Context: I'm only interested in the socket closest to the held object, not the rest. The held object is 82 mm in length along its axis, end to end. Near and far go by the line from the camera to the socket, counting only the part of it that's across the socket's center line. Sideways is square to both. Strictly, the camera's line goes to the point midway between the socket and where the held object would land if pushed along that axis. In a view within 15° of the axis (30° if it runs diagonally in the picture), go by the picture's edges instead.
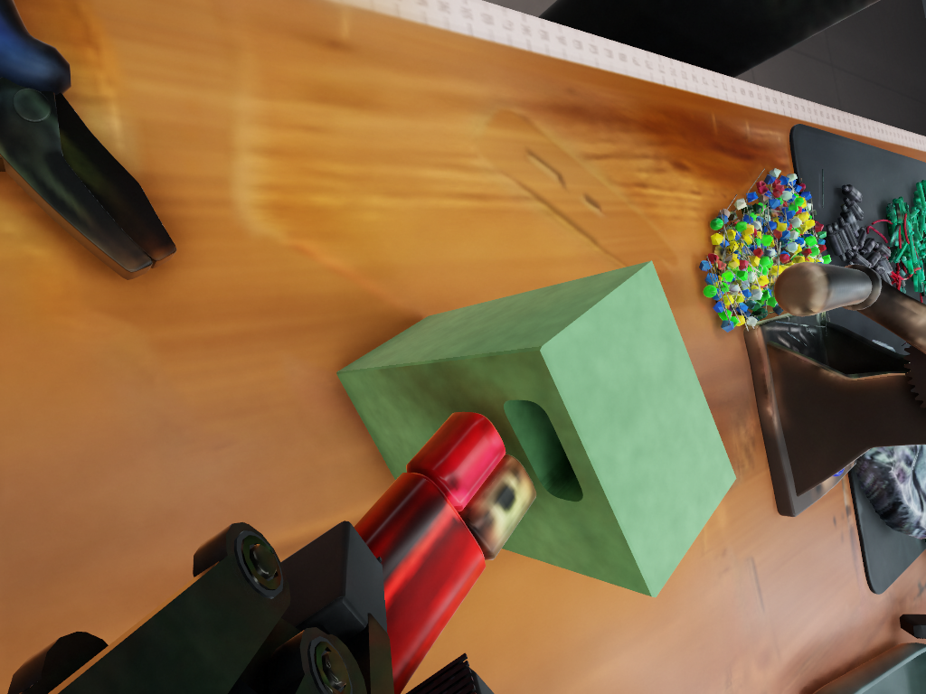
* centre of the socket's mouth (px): (543, 451)
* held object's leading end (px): (499, 450)
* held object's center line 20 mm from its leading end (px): (433, 536)
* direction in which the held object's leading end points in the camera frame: [0.57, -0.57, 0.59]
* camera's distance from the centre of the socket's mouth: 10.3 cm
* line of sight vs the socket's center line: 57°
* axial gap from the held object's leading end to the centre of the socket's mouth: 5.4 mm
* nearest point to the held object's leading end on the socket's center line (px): (524, 469)
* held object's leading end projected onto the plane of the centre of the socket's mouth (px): (517, 434)
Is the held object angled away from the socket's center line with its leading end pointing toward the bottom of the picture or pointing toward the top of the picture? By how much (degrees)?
up, 9°
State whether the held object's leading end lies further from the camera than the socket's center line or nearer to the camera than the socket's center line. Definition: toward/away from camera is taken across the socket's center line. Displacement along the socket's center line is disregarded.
further
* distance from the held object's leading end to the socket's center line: 5.9 mm
